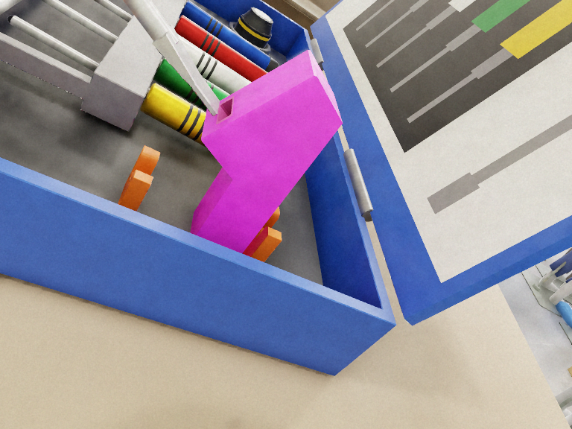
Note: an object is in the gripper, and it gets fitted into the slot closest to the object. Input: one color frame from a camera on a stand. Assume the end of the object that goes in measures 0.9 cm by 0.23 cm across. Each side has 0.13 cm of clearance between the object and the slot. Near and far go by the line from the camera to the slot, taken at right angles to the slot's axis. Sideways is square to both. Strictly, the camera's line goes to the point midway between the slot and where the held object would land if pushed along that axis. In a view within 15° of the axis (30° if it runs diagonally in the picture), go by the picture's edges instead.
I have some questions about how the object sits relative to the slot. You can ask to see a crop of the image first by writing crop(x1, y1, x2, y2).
crop(130, 40, 250, 160)
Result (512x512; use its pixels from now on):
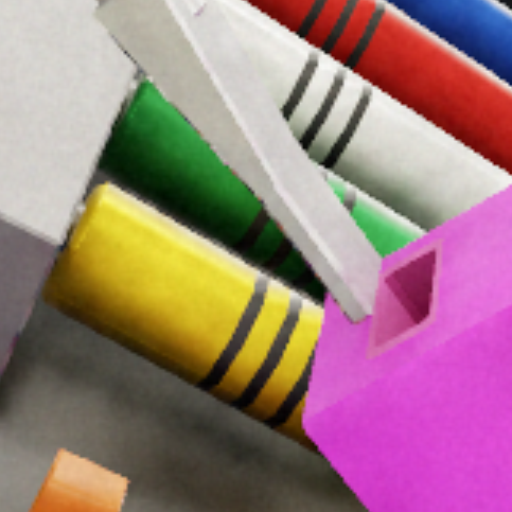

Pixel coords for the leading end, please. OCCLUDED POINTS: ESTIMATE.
(369, 294)

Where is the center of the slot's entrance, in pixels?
(405, 296)

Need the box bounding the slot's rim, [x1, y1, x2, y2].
[373, 246, 437, 349]

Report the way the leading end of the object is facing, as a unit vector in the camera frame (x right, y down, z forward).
[0.50, 0.67, 0.56]

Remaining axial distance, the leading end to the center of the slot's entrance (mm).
2 mm

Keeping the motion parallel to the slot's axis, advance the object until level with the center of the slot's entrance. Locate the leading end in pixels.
(388, 321)

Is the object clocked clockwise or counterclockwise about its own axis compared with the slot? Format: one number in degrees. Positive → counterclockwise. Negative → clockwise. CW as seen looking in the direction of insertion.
0

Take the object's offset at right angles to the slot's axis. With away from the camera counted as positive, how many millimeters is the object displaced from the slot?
-2 mm

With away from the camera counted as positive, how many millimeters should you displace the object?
2 mm

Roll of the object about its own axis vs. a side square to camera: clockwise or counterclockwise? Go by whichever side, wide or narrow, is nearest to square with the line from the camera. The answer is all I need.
clockwise

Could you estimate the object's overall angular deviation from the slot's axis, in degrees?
1
